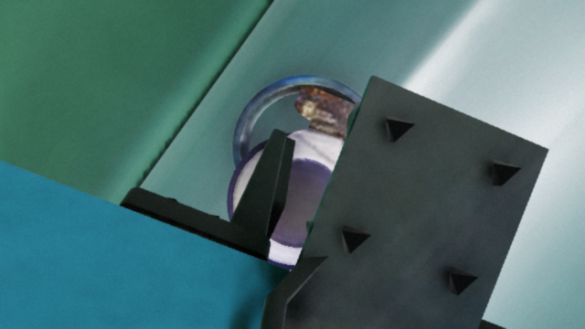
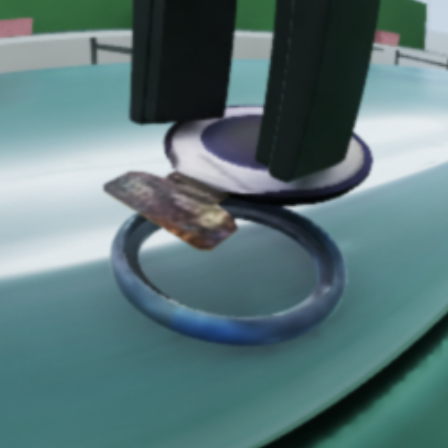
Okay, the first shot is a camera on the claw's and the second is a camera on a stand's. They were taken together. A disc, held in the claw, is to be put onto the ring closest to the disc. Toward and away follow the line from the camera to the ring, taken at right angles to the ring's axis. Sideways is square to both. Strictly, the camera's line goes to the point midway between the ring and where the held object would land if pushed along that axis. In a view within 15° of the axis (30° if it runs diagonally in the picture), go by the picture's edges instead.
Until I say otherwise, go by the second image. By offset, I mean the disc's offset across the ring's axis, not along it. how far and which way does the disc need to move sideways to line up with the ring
1.3 mm left

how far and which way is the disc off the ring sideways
1.3 mm right

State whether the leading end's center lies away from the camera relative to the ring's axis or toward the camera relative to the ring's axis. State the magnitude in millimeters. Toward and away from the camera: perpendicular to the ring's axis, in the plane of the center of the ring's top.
away, 4.0 mm

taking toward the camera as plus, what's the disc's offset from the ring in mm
-4.0 mm

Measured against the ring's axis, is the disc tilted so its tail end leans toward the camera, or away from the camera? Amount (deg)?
toward, 7°

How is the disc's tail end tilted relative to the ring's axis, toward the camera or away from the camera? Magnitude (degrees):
toward, 7°
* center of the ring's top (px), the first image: (307, 151)
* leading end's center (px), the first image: (307, 181)
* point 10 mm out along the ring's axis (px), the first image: (308, 161)
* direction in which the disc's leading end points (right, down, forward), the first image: [-0.02, -0.22, 0.98]
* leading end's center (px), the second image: (249, 162)
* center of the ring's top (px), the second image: (232, 242)
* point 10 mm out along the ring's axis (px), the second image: (238, 197)
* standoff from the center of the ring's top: 15.8 mm
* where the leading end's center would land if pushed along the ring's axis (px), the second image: (239, 234)
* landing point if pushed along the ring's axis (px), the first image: (305, 163)
